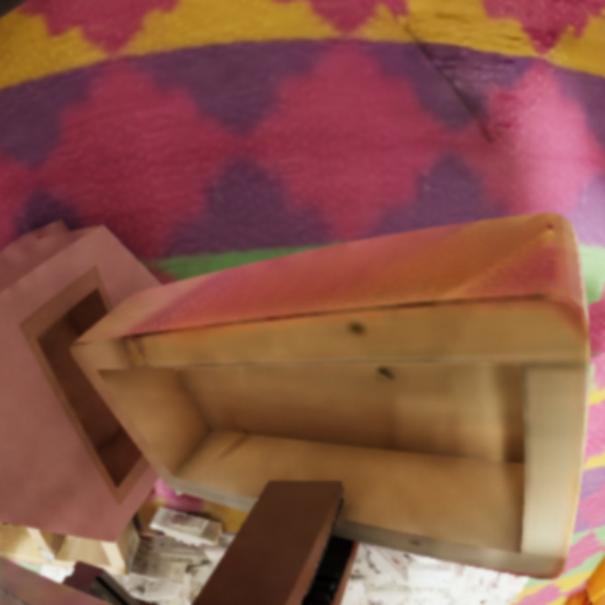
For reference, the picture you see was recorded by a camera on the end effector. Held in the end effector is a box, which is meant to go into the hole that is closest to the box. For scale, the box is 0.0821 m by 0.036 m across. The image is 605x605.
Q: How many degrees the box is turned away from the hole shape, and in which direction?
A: 2° counterclockwise
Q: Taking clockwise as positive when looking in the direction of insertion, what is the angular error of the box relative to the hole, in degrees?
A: -2°
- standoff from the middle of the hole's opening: 18 mm
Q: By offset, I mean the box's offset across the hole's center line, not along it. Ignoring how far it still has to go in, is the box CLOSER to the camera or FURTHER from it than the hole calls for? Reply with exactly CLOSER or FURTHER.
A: FURTHER
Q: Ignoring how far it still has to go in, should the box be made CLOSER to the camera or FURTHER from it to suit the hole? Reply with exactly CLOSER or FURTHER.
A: CLOSER
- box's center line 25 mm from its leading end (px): [183, 398]
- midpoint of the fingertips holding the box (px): [315, 510]
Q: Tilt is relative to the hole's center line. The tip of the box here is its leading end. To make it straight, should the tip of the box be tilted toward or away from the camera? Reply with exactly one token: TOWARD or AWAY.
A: TOWARD
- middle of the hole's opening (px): [106, 393]
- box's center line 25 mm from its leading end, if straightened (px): [196, 402]
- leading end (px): [147, 396]
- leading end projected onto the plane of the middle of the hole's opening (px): [116, 392]
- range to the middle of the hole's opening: 20.3 cm
